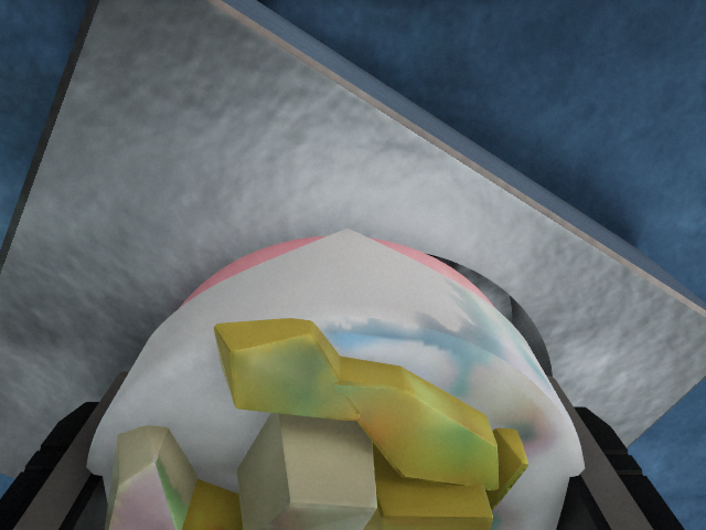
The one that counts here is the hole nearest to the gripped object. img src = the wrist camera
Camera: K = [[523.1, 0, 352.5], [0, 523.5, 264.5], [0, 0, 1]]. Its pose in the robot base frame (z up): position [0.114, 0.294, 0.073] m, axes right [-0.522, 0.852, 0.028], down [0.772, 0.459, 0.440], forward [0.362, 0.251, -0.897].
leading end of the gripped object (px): (338, 396)
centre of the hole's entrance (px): (370, 414)
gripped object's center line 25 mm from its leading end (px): (338, 508)
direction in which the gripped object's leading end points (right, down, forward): [-0.02, -0.43, 0.90]
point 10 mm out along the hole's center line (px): (373, 452)
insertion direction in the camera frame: [-0.03, -0.44, 0.90]

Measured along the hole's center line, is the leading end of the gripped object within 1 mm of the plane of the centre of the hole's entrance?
yes
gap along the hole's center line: 0.9 mm
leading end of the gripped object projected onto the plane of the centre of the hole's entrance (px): (338, 393)

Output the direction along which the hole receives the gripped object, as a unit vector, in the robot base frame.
[0.00, 0.00, -1.00]

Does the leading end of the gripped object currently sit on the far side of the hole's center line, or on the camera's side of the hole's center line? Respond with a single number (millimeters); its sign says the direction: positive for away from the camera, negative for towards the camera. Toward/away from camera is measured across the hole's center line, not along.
-5.5

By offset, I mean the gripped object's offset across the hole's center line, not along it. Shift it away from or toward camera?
Away

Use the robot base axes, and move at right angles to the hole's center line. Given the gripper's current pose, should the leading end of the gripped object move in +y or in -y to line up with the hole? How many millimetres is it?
+y, 8.1 mm

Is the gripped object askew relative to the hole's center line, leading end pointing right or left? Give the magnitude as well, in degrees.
right, 0.2°

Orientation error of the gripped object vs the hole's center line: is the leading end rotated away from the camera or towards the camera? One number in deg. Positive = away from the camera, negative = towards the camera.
0.6

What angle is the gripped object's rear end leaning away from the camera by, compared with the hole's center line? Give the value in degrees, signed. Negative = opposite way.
-0.6
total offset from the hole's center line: 8.2 mm
